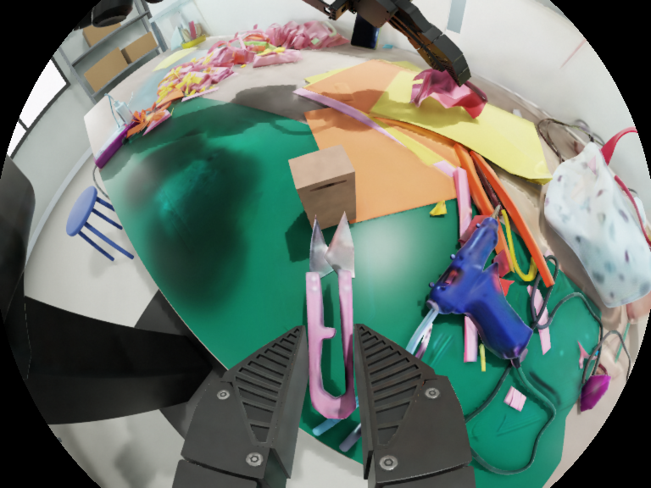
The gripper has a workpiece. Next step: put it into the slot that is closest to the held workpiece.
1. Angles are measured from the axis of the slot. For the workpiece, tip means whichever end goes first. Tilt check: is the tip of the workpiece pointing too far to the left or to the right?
right

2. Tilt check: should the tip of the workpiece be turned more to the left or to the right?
left

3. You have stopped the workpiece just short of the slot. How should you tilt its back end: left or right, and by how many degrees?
Right, 13°

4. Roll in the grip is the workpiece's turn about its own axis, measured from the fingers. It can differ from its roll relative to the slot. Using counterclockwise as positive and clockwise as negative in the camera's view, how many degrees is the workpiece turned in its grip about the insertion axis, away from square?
+6°

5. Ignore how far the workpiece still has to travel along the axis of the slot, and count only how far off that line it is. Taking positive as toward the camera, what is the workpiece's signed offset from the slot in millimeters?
+3 mm

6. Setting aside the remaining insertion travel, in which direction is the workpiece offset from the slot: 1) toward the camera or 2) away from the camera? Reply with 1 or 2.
1

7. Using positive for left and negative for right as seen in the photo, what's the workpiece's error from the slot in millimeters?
+6 mm

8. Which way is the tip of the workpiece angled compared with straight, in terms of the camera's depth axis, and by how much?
Away from the camera, 8°

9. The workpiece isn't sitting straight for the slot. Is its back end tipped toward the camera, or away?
Toward

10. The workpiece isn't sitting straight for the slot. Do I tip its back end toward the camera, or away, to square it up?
Away
